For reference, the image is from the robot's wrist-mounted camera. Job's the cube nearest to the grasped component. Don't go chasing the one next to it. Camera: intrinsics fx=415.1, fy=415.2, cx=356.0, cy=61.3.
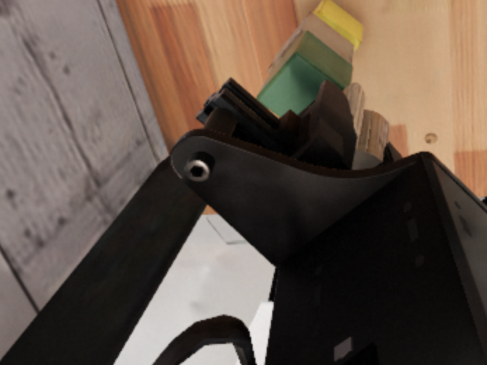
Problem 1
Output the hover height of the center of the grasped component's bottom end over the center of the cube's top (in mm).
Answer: 7

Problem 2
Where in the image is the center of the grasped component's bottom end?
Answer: (349, 115)

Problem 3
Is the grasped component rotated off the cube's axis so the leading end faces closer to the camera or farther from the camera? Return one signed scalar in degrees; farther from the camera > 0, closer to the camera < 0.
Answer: -7.2

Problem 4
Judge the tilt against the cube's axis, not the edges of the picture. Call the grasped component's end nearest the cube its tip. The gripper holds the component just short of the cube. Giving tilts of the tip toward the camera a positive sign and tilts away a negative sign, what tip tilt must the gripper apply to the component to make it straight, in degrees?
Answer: -7.2°

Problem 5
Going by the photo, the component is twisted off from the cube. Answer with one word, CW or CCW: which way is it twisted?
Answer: CW

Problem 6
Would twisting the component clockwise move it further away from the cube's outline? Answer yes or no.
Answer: Yes

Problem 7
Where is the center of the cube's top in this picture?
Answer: (302, 97)

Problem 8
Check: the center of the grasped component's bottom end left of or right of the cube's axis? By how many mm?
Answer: 20 mm right

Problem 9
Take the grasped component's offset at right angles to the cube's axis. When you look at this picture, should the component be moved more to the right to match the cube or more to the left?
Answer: left

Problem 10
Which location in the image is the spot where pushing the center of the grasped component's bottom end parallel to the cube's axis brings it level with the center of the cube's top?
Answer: (349, 107)
